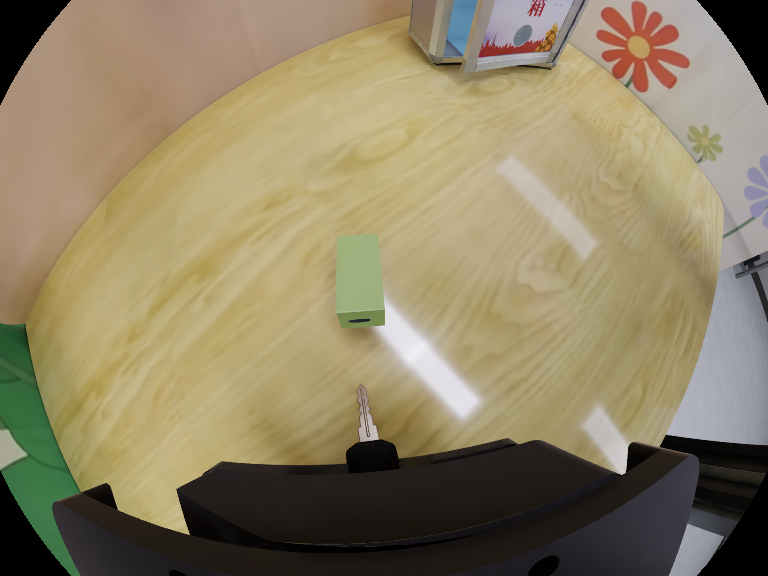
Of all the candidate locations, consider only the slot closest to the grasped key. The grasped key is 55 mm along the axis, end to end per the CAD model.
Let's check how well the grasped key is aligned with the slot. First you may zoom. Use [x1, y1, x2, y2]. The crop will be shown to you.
[250, 290, 450, 490]
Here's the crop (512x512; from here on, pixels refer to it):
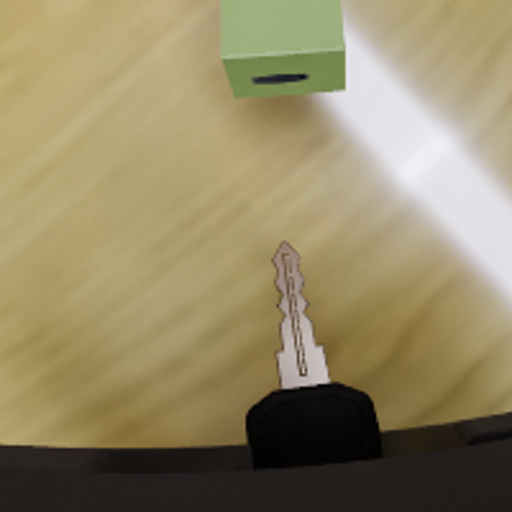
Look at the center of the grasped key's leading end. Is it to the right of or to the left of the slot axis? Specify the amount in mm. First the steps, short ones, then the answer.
Leading end at (283, 241), slot at (280, 78)
Gap along the axis ≈ 29.5 mm
Pushed straight in, it lands at (275, 83)
Its miss has a component of 4.7 px to the left
Scale that way ≈ 5.52 px/mm
Offset = 4.7 / 5.52 = 0.9 mm
=> left, 0.9 mm
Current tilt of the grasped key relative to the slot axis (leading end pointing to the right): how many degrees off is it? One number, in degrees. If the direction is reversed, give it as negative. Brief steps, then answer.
Leading end at (283, 241)
30 mm back along its center line: (310, 419)
If it were straight, that would be at (295, 420)
The difference has a component of 15.2 px to the right
At about 6.4 px/mm, that's 15.2 / 6.4 = 2.4 mm
Its rear end leans asin(2.4 / 30) = 5° that way, so its leading end points to the left
=> -5
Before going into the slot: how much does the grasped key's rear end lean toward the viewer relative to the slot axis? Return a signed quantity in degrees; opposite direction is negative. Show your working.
If it were straight, the grasped key would be seen about 76° from end-on
It's seen about 78° from end-on
Its rear end leans 78 - 76 = 2° away from the viewer, so its leading end points toward the viewer
=> -2
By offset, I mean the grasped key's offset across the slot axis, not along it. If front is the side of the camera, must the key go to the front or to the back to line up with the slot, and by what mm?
To the front, 2.0 mm.
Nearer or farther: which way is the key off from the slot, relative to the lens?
Farther
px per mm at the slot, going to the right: 5.6
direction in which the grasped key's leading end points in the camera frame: [-0.16, -0.85, 0.50]
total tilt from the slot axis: 5°
